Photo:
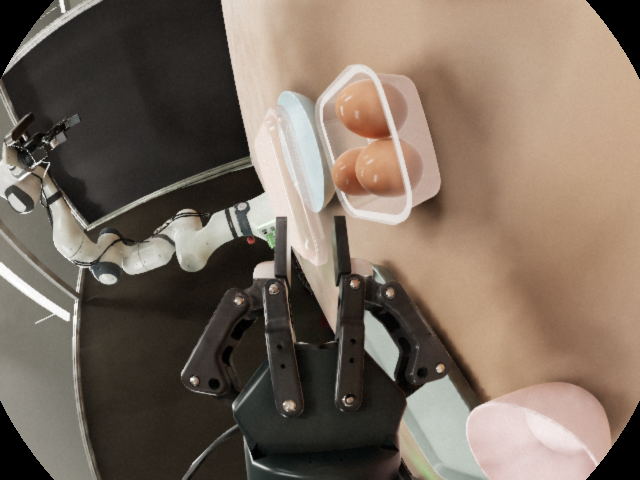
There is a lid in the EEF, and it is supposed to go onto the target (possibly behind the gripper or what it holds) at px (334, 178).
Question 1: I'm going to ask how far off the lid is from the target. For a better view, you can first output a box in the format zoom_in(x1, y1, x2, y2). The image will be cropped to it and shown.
zoom_in(130, 70, 410, 350)
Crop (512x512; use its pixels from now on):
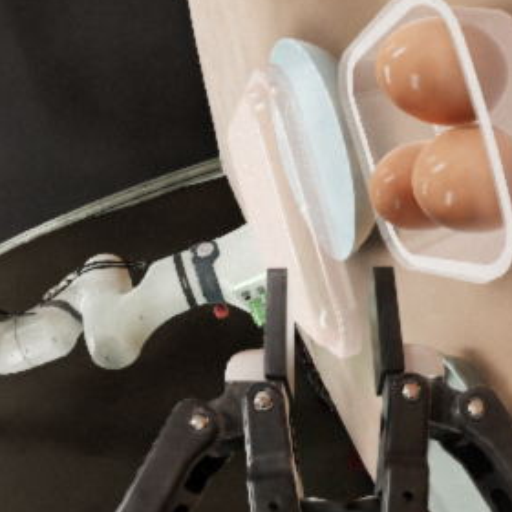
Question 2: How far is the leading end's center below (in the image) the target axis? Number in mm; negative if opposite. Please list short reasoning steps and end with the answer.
Leading end at (292, 212), target at (373, 198)
Gap along the axis ≈ 33.9 mm
Pushed straight on, it lands at (370, 188)
Its miss has a component of 10.4 px up in the image
Scale that way ≈ 2.41 px/mm
Offset = 10.4 / 2.41 = 4.3 mm
=> -4.3
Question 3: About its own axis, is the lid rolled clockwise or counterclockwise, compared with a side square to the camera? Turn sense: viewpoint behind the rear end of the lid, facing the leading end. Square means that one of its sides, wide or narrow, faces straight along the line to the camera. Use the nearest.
clockwise
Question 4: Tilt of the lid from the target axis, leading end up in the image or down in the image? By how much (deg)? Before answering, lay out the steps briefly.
Leading end at (292, 212)
10 mm back along its center line: (268, 219)
If it were straight, that would be at (268, 220)
The difference has a component of 0.2 px up in the image
At about 2.56 px/mm, that's 0.2 / 2.56 = 0.1 mm
Its rear end leans asin(0.1 / 10) = 1° that way, so its leading end points down in the image
=> 1 degree down
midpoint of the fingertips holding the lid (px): (331, 286)
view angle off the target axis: 69 degrees
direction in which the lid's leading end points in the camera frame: [0.91, -0.34, 0.25]
